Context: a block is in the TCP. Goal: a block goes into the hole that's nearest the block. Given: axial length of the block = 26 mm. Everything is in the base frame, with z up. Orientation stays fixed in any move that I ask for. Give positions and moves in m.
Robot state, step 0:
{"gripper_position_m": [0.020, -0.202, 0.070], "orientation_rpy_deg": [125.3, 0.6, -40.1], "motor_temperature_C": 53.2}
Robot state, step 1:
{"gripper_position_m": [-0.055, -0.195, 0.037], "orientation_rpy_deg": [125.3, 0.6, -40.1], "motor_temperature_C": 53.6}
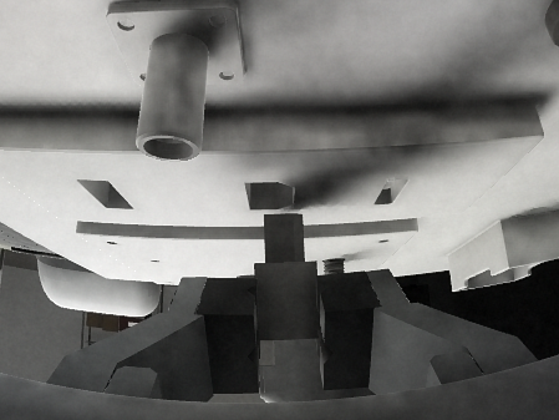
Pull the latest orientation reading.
[125.3, 0.6, -40.1]
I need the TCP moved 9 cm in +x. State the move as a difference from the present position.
[0.090, 0.000, 0.000]
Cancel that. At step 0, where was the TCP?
[0.020, -0.202, 0.070]
